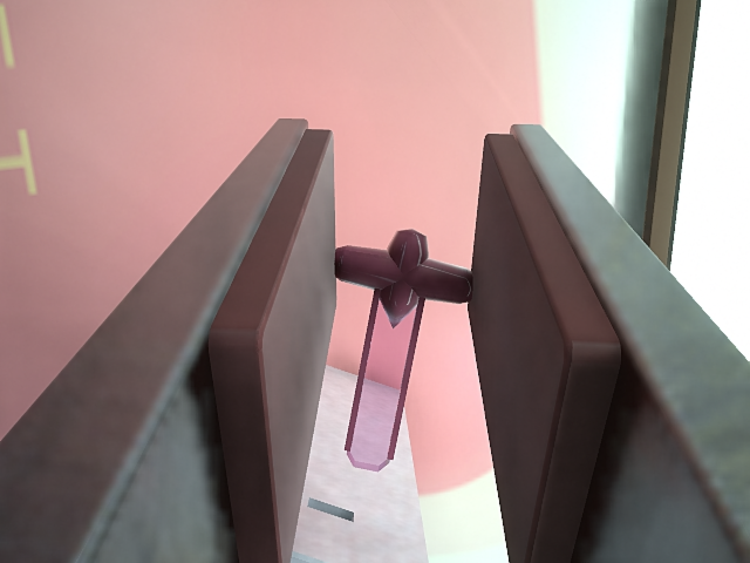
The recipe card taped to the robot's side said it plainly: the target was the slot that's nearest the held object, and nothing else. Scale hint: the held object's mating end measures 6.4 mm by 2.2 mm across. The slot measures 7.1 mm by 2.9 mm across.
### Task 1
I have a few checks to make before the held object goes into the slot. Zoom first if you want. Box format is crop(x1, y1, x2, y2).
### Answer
crop(130, 163, 530, 563)
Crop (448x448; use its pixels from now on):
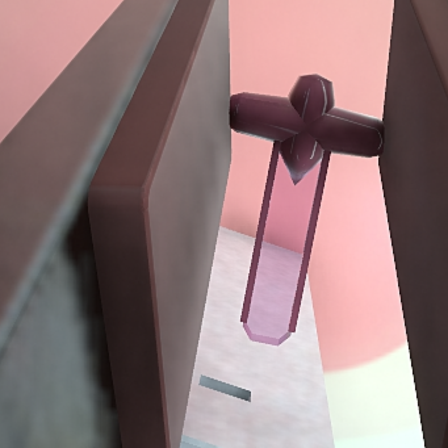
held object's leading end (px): (264, 339)
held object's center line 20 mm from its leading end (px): (297, 172)
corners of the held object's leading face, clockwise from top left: (242, 331), (288, 340), (288, 348), (240, 338)
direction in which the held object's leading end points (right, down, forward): [-0.18, 0.97, 0.14]
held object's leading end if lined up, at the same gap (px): (256, 304)
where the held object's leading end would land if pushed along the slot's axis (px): (230, 433)
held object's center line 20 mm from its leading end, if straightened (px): (324, 179)
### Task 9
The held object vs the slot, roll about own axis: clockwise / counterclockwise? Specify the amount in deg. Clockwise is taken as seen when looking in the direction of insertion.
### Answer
4° clockwise
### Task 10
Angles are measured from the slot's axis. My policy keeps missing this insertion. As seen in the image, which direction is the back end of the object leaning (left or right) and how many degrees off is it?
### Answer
Left, 9 degrees
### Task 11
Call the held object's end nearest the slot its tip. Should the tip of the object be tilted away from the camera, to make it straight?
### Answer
No
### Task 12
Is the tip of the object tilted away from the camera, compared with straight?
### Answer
Yes
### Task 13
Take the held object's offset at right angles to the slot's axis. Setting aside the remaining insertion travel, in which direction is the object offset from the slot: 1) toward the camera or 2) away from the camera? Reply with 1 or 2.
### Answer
1
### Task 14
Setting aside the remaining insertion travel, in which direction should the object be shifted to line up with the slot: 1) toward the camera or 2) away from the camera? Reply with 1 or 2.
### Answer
2
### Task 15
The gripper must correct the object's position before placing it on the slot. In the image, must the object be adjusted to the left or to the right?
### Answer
To the left
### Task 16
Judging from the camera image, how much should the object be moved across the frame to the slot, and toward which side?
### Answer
2.5 mm toward the left
